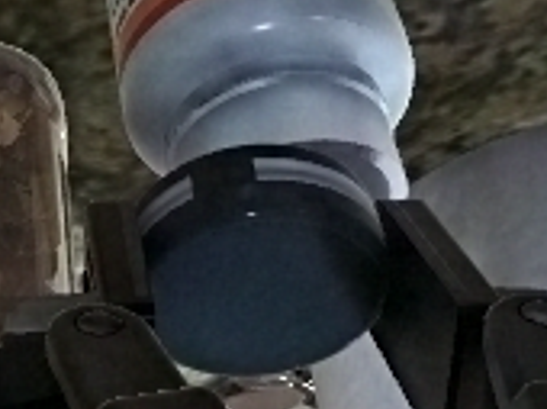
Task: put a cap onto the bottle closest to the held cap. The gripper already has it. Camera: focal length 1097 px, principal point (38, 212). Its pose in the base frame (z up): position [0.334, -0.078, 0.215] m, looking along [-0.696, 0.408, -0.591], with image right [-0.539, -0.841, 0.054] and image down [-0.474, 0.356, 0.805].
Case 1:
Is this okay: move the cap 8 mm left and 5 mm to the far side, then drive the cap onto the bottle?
Not yet. That move goes the wrong way. Swing the cap's rear end 10° to the far side, pivoting on its leading end. Shift the cap 8 mm right and 5 mm to the far side. Then guide it straight on.
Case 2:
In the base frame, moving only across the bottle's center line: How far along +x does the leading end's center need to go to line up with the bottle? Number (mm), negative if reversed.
-7
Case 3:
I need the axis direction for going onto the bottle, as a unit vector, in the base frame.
[0.00, 0.00, -1.00]
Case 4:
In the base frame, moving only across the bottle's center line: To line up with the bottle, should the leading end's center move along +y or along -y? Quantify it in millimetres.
-y, 6 mm
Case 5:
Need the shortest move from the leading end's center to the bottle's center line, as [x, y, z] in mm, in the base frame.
[-6.7, -6.0, 0.0]
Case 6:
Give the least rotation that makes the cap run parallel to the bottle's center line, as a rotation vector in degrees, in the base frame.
[-3, -9, 0]
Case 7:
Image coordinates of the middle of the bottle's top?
(293, 212)
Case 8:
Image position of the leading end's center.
(248, 235)
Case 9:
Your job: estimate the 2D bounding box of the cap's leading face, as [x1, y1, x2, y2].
[124, 141, 373, 315]
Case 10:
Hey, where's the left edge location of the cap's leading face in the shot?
(127, 260)
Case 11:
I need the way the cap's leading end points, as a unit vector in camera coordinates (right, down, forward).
[0.00, -0.70, 0.71]
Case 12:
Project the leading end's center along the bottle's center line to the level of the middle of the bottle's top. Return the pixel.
(242, 205)
